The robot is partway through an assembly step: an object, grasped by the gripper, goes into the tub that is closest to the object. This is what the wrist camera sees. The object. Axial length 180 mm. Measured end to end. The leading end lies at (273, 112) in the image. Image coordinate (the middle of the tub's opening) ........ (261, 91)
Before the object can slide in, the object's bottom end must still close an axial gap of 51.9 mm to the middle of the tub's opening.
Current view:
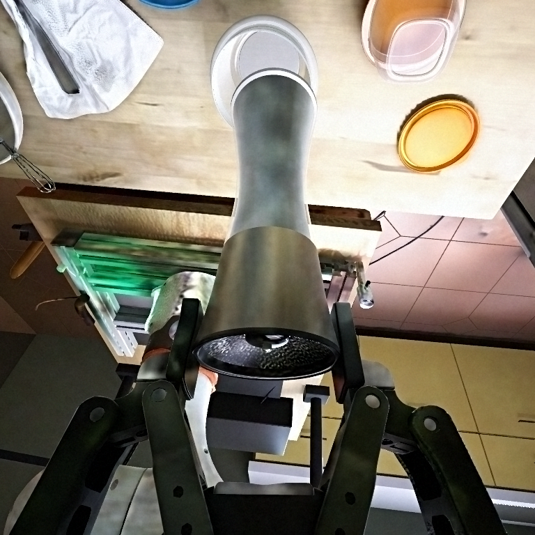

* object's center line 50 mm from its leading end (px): (272, 158)
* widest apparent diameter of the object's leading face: 87 px
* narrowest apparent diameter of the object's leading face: 82 px
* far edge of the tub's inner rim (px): (249, 137)
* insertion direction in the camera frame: [0.10, -0.73, 0.68]
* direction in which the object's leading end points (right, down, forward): [0.03, -0.84, 0.55]
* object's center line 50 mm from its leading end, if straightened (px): (266, 145)
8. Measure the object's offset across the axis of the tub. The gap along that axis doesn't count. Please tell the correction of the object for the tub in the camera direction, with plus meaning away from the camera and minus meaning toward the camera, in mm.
+7.6 mm
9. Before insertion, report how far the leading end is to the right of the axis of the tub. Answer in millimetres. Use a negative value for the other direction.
13.6
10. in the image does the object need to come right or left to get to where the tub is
left
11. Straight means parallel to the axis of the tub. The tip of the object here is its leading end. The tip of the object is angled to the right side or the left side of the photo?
It is angled to the left side.
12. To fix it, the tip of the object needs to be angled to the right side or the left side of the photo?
It needs to be angled to the right side.
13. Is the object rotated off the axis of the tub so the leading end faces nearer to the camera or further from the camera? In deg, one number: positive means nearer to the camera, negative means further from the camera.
8
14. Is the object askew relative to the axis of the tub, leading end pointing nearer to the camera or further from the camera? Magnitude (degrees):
nearer, 8°
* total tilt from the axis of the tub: 11°
